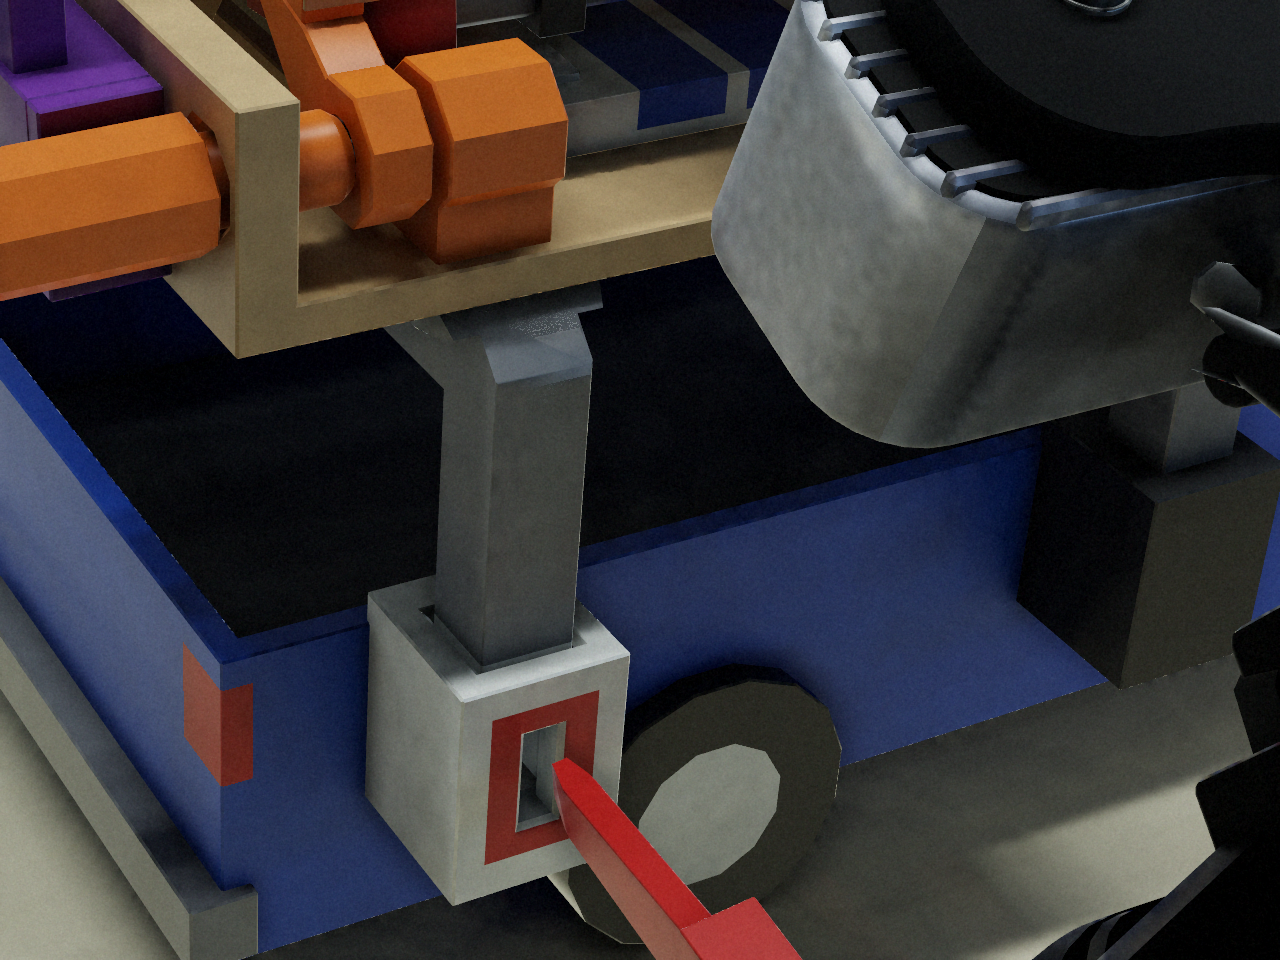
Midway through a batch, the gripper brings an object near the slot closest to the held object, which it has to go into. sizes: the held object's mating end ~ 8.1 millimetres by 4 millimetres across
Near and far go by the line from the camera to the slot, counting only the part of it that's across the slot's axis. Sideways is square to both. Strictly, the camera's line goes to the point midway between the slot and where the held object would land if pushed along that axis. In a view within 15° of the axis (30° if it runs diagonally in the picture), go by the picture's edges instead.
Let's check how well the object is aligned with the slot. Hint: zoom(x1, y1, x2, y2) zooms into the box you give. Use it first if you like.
zoom(450, 600, 800, 950)
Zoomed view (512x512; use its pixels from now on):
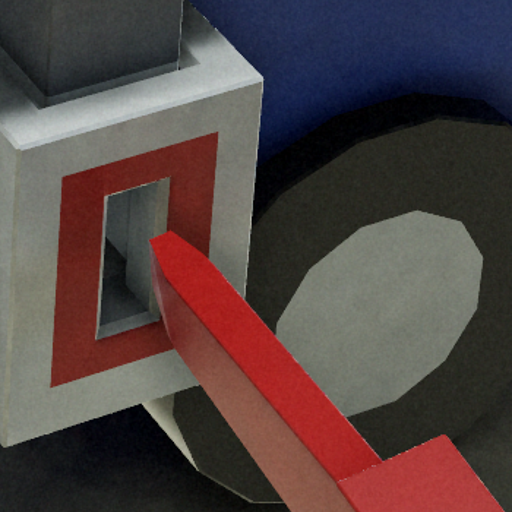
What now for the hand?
Swing the object's back end 3° to the right and 3° nearer to the camera, pivoting on its leading end. Roll it 11° clockwise, as seen from its back end. Move the object 1.6 mm to the left and 2.0 mm further from the camera. Then guide it straight in.
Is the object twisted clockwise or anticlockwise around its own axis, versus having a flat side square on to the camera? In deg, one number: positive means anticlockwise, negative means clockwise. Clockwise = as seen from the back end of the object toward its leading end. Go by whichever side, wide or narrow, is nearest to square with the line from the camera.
-21
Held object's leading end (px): (160, 259)
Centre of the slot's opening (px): (133, 258)
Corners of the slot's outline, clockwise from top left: (110, 199), (166, 183), (154, 316), (99, 332)
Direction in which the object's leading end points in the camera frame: [-0.48, -0.56, 0.67]
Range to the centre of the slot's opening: 34.3 cm
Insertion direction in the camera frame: [-0.50, -0.50, 0.71]
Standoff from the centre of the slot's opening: 3.8 mm
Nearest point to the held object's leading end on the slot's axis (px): (156, 285)
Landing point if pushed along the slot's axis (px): (137, 232)
